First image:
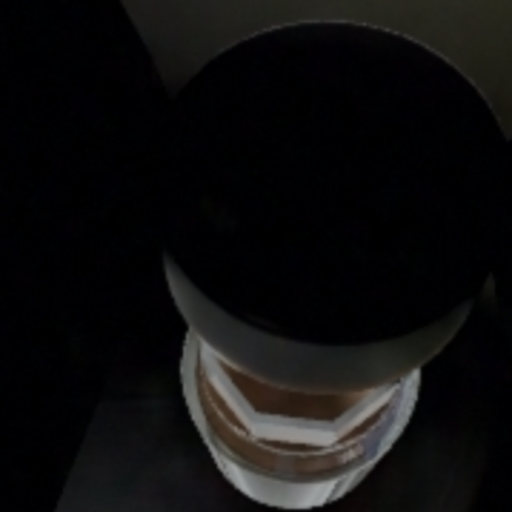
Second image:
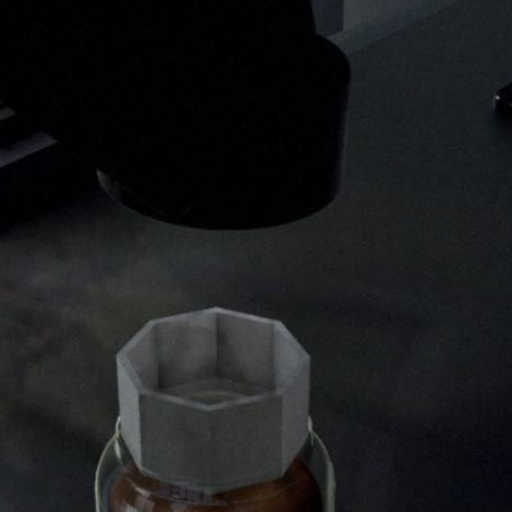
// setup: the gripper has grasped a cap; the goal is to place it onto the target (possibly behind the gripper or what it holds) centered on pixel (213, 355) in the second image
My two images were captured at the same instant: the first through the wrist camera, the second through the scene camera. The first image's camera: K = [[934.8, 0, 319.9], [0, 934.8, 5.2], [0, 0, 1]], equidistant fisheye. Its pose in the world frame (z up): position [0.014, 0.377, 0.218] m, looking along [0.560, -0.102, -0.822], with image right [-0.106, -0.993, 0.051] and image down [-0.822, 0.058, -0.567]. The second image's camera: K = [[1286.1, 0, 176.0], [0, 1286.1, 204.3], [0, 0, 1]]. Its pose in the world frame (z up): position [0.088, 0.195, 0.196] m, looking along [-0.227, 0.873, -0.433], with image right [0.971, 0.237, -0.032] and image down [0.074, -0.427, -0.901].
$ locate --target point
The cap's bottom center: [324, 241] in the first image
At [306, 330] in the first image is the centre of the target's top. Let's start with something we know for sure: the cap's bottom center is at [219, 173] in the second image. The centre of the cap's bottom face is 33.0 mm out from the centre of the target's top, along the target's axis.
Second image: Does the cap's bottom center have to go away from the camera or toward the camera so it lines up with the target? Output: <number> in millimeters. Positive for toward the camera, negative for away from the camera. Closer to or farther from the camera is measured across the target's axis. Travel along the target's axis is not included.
-1

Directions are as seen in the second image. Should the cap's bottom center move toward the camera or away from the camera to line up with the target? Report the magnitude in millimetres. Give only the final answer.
away, 1 mm

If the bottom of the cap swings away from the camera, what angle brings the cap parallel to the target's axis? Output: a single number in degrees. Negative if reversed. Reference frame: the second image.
-2

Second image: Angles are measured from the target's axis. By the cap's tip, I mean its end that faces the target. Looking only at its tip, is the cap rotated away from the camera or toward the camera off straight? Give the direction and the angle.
Away from the camera, 2°

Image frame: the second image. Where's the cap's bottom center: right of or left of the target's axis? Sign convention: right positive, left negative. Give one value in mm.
+2

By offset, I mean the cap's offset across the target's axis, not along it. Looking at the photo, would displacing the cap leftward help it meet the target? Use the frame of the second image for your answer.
Yes

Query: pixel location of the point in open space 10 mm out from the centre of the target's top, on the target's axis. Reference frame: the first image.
[308, 312]

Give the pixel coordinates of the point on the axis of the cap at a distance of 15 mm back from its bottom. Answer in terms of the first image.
[333, 181]

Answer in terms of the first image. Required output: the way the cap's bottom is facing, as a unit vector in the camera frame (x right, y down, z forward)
[-0.06, 0.62, 0.78]

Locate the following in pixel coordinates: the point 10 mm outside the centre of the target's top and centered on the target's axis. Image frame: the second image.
[211, 302]

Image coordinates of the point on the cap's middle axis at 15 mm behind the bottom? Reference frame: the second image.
[224, 80]

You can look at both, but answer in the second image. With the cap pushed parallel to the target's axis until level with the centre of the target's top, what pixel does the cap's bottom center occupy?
[223, 360]

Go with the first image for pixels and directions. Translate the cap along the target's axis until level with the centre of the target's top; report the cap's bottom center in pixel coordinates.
[311, 317]

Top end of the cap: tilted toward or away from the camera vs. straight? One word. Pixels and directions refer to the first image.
away

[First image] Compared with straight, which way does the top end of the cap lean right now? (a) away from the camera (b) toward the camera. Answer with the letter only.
a

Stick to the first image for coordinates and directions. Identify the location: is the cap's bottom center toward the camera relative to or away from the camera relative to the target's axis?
away

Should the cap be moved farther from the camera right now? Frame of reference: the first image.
No

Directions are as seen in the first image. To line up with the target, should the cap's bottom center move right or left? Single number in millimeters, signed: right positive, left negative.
-1
